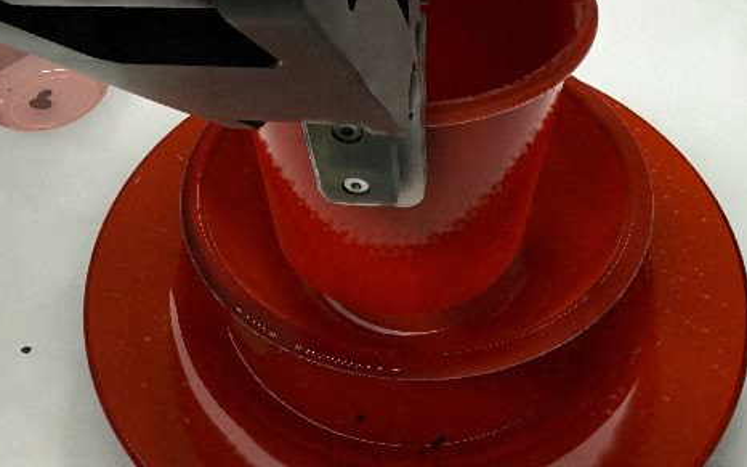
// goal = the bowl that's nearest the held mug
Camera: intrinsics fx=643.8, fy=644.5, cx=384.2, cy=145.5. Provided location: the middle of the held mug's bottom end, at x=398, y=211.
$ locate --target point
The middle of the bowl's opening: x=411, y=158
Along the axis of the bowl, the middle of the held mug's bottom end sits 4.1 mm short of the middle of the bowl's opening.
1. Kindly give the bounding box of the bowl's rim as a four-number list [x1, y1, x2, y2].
[200, 39, 629, 350]

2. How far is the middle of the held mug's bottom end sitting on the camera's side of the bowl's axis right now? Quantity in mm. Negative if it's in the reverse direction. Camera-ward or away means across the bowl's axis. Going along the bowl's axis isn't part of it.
28.7

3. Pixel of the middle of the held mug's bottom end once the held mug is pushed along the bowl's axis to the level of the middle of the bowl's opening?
x=398, y=220

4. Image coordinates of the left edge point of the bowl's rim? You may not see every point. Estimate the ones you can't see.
x=204, y=159

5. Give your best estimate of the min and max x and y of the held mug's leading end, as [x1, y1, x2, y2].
[278, 131, 520, 317]

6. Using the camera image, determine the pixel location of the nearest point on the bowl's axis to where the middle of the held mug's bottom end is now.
x=411, y=150

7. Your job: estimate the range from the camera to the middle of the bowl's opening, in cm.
23.3 cm

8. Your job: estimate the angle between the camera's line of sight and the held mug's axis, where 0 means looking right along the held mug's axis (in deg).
40°

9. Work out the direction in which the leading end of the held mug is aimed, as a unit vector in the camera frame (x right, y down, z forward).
[0.01, 0.72, 0.69]

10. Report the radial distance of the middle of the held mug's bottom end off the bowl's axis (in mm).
29.0 mm
